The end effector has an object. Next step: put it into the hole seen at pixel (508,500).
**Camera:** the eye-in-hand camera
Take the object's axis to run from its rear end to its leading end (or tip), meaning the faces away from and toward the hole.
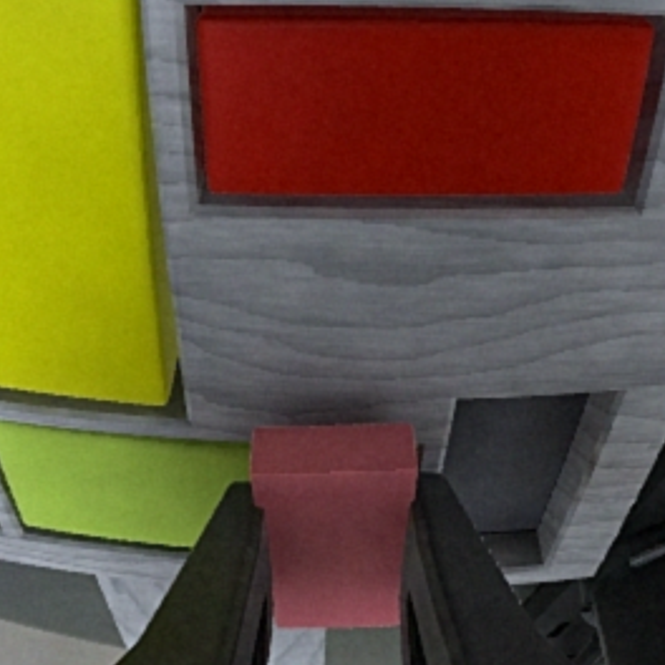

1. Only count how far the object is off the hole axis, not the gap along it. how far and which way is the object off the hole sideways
24 mm left

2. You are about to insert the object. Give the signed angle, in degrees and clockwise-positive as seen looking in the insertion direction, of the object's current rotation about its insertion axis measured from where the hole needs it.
-2.8°

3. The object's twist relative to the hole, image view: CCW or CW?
CCW

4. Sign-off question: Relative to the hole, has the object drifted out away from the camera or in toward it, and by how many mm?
In toward the camera, 5 mm

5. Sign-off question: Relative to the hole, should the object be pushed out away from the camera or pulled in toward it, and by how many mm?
Out away from the camera, 5 mm
